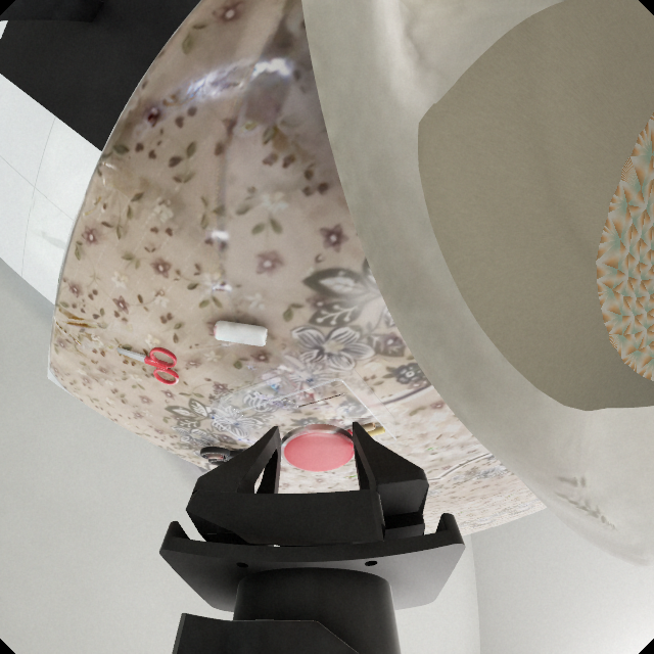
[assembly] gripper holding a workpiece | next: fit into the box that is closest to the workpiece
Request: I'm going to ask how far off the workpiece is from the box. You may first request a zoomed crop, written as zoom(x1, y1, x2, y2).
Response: zoom(170, 230, 540, 600)
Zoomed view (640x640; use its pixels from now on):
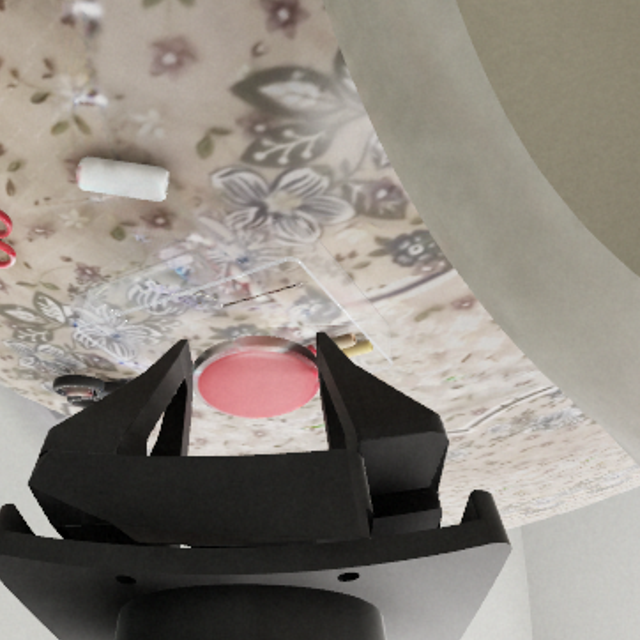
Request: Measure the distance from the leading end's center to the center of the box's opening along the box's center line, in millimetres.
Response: 15.4
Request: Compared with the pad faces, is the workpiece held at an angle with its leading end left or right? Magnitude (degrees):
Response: Unclear from this view: probably between 16° left and 12° right. I'd look again from closer, or from another side.
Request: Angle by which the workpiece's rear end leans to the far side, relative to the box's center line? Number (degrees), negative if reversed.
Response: -9
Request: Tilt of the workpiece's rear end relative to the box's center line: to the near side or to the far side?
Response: Near side
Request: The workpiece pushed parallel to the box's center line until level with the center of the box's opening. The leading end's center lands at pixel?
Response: [258, 338]
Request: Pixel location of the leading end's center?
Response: [256, 374]
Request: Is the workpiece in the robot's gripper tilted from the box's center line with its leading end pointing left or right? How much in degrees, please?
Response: 5° left
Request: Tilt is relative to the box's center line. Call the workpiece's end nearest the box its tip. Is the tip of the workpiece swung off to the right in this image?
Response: No.
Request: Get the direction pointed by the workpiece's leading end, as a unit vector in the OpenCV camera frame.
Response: [-0.05, -0.53, 0.84]
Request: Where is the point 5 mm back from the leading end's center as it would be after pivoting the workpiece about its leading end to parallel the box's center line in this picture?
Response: [255, 386]
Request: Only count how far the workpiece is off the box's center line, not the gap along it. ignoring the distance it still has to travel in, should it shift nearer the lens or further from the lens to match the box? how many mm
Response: further from the lens, 12.8 mm
